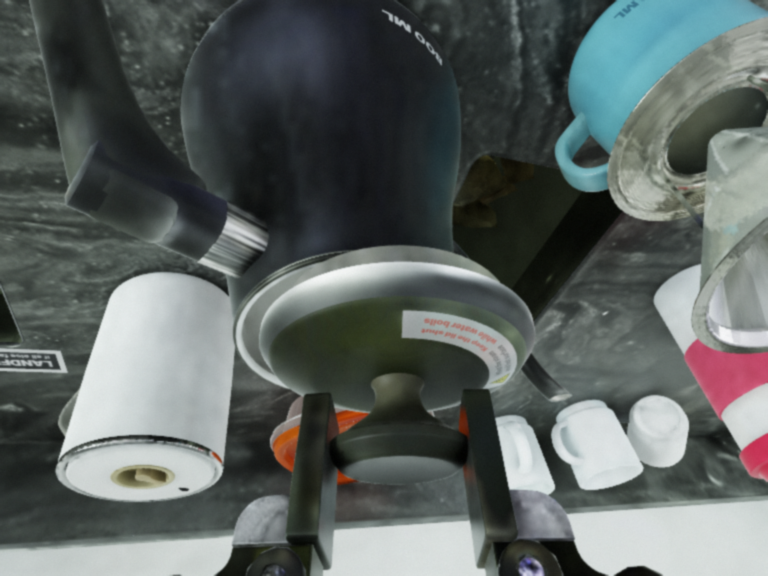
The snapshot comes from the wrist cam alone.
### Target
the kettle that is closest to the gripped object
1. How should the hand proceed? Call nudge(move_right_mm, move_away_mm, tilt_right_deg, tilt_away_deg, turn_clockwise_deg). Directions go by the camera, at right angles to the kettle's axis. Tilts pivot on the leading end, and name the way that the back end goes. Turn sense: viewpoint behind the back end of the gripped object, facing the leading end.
nudge(-15.9, 18.9, 8, -7, 0)
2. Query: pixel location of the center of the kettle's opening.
[351, 337]
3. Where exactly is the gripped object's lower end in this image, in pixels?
[395, 314]
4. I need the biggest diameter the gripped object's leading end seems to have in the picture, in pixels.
220
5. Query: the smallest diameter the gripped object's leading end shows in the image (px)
118
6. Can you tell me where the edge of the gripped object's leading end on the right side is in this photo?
[505, 310]
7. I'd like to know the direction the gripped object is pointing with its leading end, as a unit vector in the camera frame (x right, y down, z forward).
[-0.01, -0.82, 0.57]
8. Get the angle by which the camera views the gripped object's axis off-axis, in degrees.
58
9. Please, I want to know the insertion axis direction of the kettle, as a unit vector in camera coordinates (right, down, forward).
[-0.14, -0.73, 0.66]
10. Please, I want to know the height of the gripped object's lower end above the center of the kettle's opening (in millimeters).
8.0
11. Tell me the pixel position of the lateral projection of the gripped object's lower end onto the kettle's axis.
[353, 355]
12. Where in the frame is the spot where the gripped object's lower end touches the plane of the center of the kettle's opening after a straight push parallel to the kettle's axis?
[391, 296]
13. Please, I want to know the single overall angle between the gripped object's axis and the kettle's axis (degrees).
10
